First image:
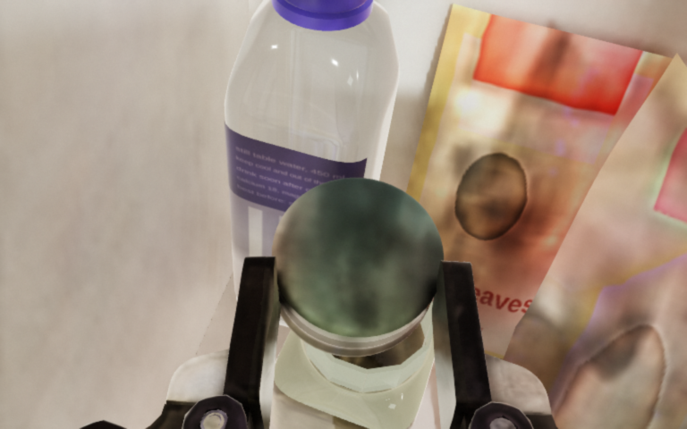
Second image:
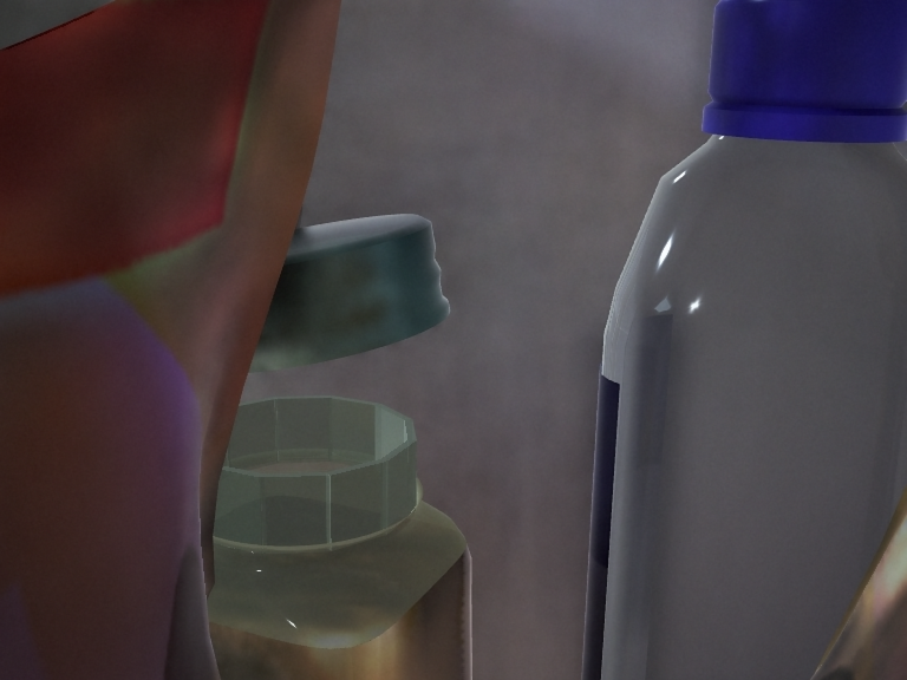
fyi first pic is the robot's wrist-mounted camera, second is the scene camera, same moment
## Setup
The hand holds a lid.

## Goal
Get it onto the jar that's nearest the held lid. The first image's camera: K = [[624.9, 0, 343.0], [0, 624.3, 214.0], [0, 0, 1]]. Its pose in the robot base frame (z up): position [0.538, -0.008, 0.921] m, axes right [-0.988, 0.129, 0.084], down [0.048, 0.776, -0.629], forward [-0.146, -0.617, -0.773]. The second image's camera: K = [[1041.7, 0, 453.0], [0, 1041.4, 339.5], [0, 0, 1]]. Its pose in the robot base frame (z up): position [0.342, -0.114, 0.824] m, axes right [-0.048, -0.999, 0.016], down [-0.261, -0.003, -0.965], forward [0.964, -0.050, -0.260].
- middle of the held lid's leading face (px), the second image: [318, 335]
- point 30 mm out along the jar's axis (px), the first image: [383, 250]
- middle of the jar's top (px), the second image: [299, 431]
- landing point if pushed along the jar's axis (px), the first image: [347, 303]
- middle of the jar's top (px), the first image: [370, 310]
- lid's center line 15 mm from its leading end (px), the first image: [357, 252]

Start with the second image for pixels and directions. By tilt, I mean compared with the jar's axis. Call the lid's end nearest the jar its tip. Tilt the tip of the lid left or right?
Left

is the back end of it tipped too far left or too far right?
left
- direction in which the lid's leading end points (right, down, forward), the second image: [0.17, 0.96, 0.22]
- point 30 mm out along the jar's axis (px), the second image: [295, 252]
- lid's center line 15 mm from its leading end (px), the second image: [299, 247]
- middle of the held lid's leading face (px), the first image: [352, 275]
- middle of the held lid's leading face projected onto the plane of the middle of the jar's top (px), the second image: [319, 419]

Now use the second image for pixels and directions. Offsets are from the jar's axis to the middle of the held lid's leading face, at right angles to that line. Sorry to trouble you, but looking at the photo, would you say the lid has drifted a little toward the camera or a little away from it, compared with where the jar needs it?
away

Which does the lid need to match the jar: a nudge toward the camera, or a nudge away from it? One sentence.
It needs a nudge toward the camera.

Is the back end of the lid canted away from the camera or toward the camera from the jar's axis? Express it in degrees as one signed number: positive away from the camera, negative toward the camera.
4
